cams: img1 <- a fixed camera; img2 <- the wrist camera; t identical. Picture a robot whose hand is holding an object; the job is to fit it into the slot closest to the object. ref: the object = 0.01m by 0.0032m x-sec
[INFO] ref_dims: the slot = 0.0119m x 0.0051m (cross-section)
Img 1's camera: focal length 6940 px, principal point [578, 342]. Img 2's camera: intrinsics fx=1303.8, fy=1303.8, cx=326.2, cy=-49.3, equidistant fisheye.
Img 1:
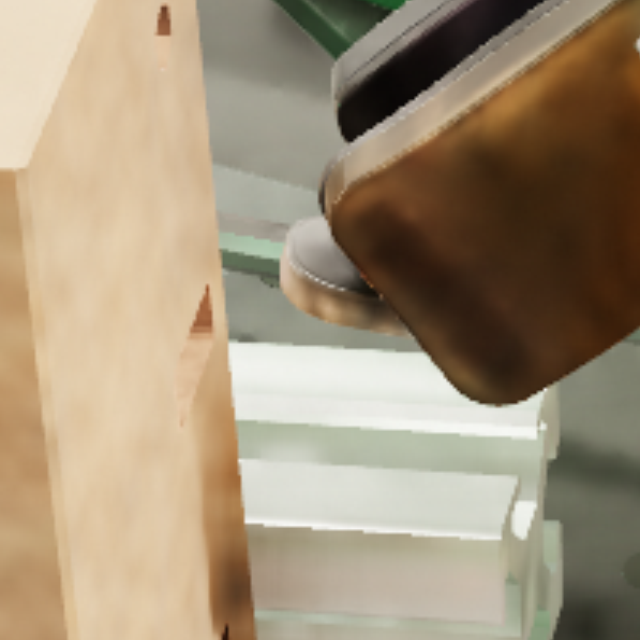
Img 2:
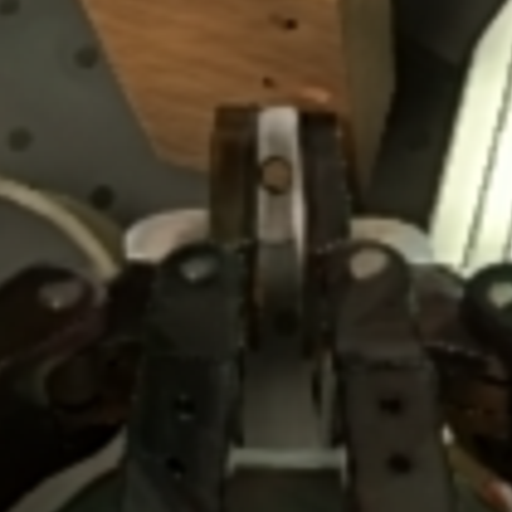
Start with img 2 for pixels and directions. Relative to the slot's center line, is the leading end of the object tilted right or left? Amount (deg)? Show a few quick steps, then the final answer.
Leading end at [279, 106]
20 mm back along its center line: [275, 223]
If it were straight, that would be at [247, 214]
The difference has a component of 29.5 px right
At about 6.0 px/mm, that's 29.5 / 6.0 = 4.9 mm
Its tail end leans asin(4.9 / 20) = 14° that way, so its leading end points left
Answer: left, 14°
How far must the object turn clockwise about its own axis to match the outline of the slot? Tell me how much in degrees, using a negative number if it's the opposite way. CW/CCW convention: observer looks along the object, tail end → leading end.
-1
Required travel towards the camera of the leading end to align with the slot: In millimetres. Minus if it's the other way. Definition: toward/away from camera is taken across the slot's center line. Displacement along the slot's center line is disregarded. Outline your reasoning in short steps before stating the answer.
Img 2: leading end at [279, 106], slot at [296, 90]
Img 1: leading end at [282, 259], slot at [194, 355]
Let g be the gap along the axis, d the offset away from img 2's camera, and s the offset to the right in img 2
s ≈ -2.1 mm
In img 2 it looks 3.5 mm out along the axis: 0.93 g + 0.37 d = 3.5
In img 1 it looks -7.1 mm across the axis (down is positive): 0.92 d - 0.4 s = -7.1
Solving: g = 7.2 mm, d = -8.6 mm
Answer: -8.6
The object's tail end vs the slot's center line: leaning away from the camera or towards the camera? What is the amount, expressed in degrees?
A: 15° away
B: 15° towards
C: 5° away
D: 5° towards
A
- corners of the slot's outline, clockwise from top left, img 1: [208, 280], [214, 338], [180, 432], [174, 372]
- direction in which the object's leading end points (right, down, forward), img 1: [-0.97, -0.18, -0.17]
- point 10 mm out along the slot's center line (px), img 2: [281, 140]
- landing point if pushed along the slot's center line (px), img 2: [290, 69]
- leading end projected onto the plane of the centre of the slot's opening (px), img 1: [183, 254]
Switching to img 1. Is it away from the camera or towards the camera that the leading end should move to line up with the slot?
away
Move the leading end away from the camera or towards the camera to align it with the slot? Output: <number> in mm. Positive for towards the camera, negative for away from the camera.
-5.3
